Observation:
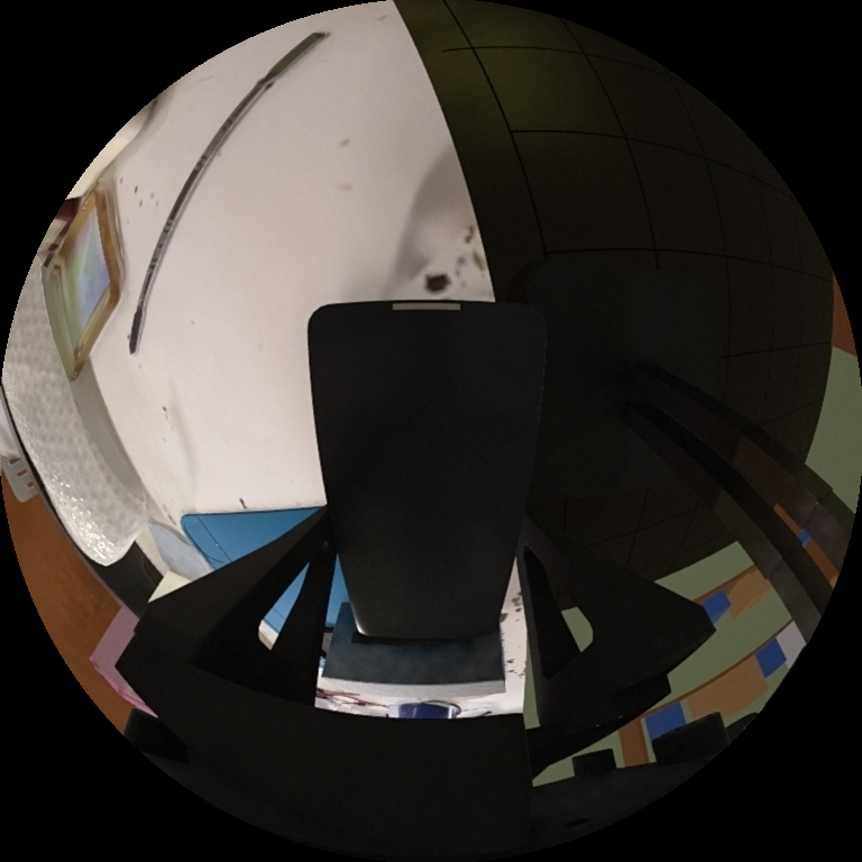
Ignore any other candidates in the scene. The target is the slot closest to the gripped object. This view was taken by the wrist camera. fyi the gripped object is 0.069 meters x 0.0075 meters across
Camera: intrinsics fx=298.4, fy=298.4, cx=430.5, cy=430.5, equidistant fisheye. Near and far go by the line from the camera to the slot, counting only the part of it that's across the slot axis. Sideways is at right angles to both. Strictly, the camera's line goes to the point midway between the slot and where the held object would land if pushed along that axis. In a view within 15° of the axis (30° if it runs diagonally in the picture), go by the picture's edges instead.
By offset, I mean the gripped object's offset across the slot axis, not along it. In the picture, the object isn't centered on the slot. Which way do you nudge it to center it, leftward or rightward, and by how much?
Leftward, 9.8 mm
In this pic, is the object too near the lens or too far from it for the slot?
Too near
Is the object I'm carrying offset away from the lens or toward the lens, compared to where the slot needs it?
It's offset toward the lens.
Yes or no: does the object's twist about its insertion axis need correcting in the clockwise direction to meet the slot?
Yes
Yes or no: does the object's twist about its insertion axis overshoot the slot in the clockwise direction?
No
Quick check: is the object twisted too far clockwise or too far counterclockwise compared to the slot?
counterclockwise
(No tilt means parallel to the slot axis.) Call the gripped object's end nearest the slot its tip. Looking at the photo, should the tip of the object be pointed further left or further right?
It should be pointed further right.
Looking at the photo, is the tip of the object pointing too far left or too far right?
It's pointing too far left.
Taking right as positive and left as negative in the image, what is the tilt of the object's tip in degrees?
-15°
